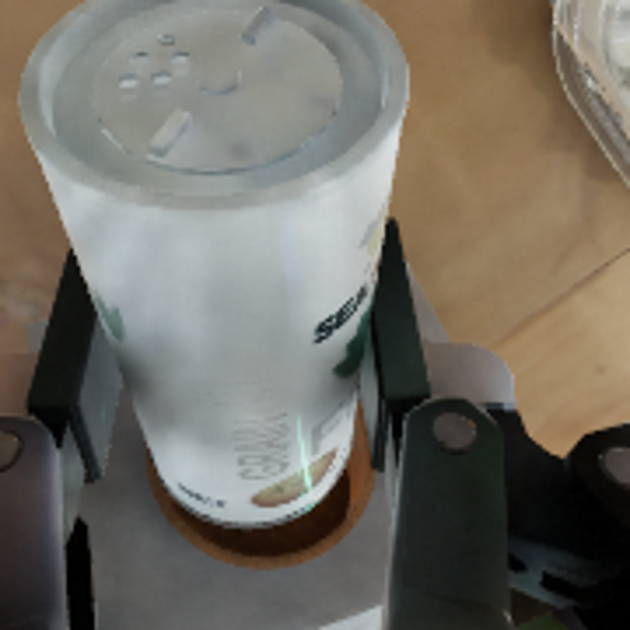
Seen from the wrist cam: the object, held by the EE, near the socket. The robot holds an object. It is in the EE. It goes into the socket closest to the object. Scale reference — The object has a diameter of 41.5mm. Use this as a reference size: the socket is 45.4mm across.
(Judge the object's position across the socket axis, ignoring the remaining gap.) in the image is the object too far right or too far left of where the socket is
too far left
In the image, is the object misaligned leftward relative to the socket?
Yes
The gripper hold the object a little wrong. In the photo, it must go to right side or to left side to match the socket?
Right side
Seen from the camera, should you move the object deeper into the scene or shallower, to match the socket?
Deeper
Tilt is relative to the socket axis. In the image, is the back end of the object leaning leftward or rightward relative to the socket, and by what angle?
Leftward, 7°
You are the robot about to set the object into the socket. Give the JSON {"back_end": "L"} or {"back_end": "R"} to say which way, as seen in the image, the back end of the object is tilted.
{"back_end": "L"}
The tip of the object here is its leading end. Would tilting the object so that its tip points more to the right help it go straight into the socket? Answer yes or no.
no
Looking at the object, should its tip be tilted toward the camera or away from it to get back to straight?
toward
